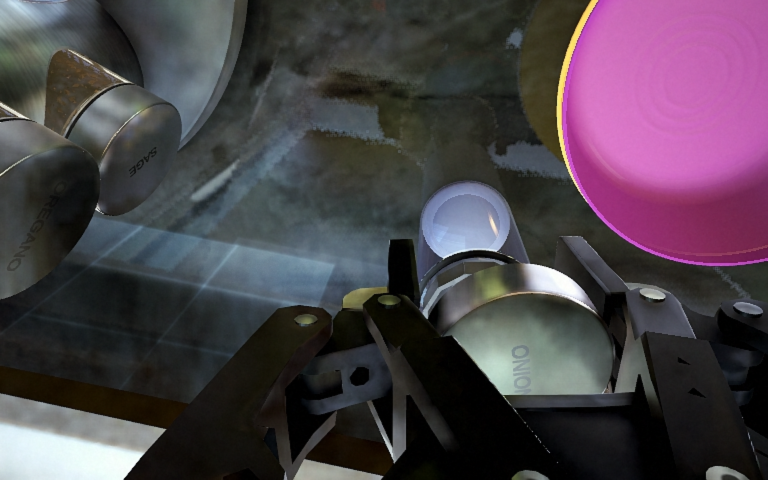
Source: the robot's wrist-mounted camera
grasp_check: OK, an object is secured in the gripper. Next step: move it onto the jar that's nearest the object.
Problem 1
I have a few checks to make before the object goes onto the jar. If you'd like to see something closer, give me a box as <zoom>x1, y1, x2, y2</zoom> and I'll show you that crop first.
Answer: <zoom>260, 20, 690, 450</zoom>
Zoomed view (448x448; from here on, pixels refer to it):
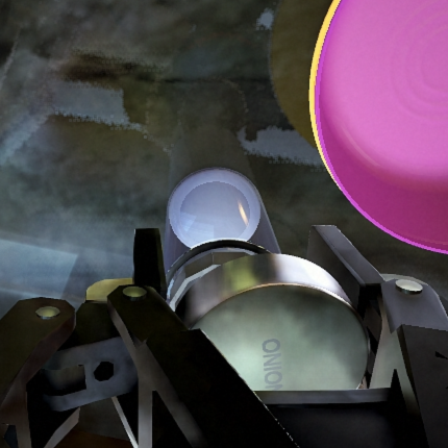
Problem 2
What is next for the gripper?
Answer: Tilt the object's tail end 6 degrees left and 3 degrees to the near side, pivoting on its leading end. Move the object 7 mm left and 17 mm to the far side. Then push it straight on.
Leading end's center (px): (259, 332)
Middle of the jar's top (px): (228, 317)
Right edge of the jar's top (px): (290, 308)
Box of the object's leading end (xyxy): [169, 253, 350, 402]
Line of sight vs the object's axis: 38 degrees
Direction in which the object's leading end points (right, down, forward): [-0.02, -0.43, 0.90]
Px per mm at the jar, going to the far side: 2.8
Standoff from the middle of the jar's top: 35 mm
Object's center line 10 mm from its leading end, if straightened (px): (264, 358)
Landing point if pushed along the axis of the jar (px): (244, 265)
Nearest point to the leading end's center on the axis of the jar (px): (239, 392)
